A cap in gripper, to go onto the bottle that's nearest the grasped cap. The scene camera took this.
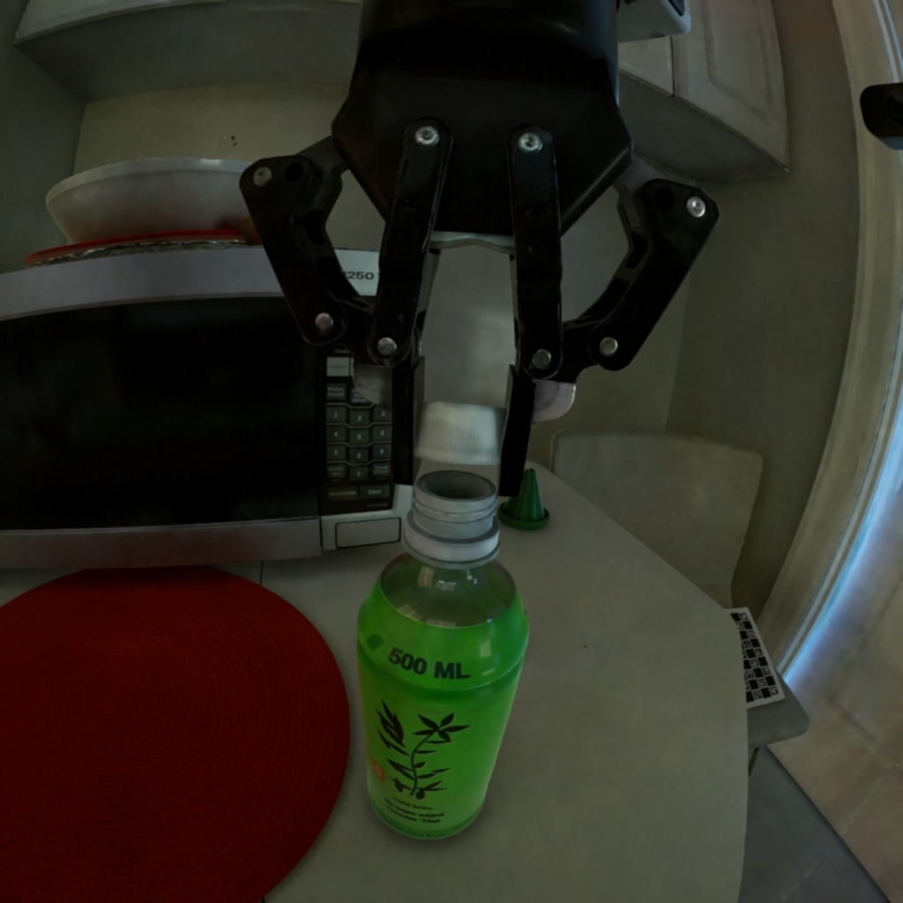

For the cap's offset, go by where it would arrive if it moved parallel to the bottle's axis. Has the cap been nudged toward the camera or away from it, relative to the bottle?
Away from it

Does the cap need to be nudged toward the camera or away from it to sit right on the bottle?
Toward it

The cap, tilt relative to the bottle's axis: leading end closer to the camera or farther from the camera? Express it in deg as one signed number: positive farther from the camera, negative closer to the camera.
-14.2

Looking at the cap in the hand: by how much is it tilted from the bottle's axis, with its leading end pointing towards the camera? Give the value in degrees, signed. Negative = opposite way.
14.2

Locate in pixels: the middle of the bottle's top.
(456, 484)

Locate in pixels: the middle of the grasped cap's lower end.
(458, 459)

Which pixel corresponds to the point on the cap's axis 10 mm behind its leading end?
(460, 427)

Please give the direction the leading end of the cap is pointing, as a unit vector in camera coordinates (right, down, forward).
[-0.08, 0.99, 0.09]

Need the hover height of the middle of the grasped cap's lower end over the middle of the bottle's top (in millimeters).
7.2

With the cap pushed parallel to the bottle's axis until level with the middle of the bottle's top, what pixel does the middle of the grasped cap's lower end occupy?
(456, 479)
